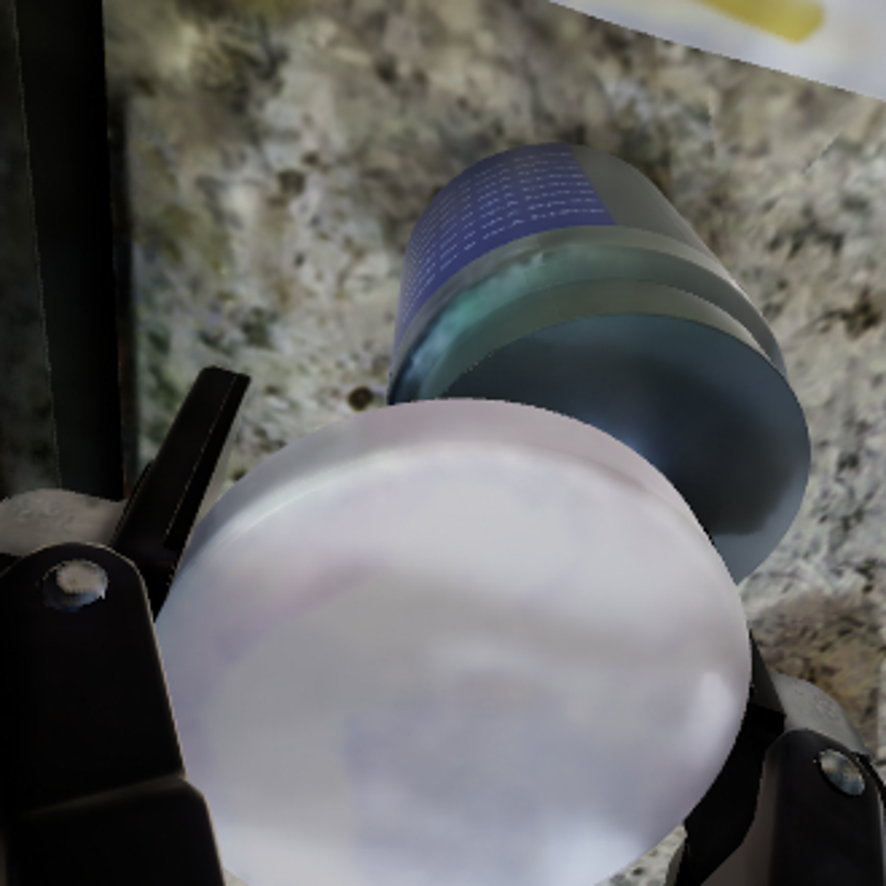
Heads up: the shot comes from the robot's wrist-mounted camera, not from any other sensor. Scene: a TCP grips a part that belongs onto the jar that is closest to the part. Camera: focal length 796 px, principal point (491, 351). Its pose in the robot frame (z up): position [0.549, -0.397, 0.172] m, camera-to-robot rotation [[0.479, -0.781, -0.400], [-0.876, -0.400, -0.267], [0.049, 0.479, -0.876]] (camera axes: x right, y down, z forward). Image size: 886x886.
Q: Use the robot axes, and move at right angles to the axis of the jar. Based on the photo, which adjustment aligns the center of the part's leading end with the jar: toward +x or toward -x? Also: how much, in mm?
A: 15 mm +x
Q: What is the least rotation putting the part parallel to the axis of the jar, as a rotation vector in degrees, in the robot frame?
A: [1, -10, 0]
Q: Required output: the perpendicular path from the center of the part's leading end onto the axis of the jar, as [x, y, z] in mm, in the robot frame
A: [14.6, -18.1, 0.0]
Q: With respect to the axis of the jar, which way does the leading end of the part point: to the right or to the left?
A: Left
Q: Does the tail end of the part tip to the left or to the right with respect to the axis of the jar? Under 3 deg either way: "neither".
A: Right
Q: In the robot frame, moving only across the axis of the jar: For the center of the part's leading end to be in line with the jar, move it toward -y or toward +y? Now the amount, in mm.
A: 18 mm -y
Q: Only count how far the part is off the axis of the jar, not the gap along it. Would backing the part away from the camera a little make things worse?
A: Yes
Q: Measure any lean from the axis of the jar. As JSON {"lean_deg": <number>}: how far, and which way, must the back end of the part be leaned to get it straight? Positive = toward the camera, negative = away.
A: {"lean_deg": -9}
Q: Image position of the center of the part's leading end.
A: (448, 648)
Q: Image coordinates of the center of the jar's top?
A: (607, 495)
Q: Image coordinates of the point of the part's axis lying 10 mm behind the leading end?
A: (454, 710)
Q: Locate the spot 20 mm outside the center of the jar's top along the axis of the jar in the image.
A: (635, 600)
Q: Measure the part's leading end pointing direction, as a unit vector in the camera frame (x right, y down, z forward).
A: [-0.11, -0.33, 0.94]
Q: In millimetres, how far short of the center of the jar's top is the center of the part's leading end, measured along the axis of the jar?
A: 22 mm
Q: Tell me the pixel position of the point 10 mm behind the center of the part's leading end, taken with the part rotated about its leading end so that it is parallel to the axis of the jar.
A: (449, 721)
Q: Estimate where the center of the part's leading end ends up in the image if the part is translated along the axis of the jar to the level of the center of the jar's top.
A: (448, 523)
